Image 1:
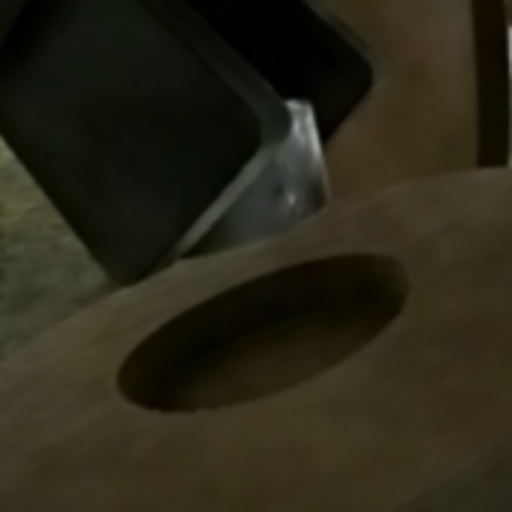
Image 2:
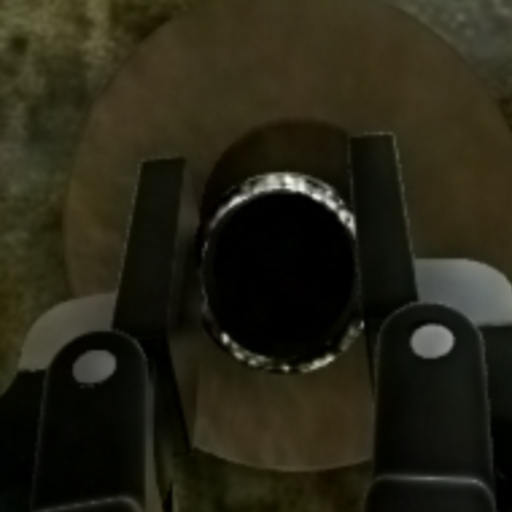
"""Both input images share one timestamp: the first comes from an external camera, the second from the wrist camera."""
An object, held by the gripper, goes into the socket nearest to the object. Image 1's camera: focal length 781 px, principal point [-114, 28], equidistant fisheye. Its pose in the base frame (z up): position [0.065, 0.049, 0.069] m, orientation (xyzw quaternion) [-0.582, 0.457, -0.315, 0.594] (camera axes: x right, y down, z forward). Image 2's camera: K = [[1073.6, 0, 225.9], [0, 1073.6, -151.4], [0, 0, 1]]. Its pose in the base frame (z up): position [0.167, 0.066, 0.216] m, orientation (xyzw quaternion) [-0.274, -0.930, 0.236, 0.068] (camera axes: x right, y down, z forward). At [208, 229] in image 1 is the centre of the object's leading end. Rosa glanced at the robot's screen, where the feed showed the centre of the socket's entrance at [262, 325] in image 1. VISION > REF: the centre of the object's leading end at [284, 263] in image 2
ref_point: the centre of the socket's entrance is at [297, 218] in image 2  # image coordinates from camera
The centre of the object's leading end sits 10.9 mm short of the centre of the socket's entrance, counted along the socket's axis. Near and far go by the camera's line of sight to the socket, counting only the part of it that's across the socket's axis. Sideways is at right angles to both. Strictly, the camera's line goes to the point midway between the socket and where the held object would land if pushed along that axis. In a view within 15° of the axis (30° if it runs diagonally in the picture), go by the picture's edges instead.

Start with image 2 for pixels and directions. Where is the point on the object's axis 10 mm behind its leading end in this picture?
[280, 272]
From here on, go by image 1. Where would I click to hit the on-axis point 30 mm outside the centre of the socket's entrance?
[165, 63]
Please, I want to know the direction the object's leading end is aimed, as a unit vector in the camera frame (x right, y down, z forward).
[0.21, 0.96, -0.17]
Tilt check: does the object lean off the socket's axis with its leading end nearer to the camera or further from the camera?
Nearer
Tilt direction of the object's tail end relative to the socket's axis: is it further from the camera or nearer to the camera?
Further
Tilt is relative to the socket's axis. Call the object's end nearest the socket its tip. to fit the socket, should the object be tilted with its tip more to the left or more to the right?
right
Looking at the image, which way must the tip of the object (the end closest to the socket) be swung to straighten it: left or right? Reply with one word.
right
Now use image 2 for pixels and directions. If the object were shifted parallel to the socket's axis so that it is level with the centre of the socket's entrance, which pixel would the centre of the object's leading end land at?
[279, 250]
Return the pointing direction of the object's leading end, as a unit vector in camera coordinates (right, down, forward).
[0.11, 0.25, 0.96]
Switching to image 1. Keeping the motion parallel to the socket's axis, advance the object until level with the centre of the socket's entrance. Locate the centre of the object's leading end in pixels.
[238, 315]
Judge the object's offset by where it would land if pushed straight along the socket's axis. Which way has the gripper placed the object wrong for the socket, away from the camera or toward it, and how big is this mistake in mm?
Away from the camera, 5.7 mm.
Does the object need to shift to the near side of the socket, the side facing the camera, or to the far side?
near
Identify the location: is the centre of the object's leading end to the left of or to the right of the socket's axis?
Left
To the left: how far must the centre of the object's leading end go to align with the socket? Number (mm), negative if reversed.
-2.1
